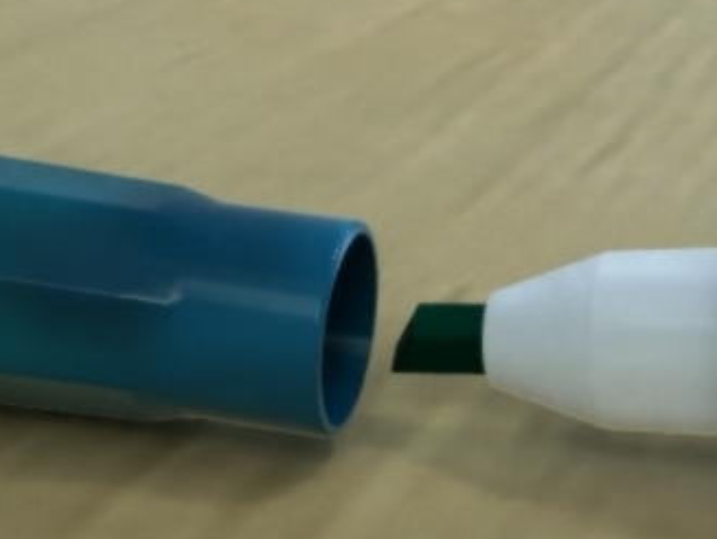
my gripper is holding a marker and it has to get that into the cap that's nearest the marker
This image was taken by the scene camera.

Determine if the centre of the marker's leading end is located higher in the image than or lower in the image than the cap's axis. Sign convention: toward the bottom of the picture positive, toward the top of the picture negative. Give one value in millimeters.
+0.7
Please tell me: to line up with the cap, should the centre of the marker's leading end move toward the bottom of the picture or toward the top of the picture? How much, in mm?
Up, 0.7 mm
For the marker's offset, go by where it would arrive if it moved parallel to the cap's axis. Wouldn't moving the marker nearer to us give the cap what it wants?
Yes
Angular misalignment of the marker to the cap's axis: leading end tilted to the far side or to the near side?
Far side
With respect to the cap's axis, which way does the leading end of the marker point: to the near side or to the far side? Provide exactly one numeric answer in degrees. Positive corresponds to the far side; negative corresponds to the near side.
+2
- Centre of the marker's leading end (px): (389, 345)
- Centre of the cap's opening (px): (349, 329)
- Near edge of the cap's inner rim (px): (324, 326)
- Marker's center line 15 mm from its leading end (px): (602, 348)
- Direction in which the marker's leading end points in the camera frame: [-0.96, 0.00, 0.26]
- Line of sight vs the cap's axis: 76°
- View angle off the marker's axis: 74°
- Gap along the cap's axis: 0.9 mm
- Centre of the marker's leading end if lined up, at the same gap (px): (363, 331)
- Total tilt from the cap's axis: 8°
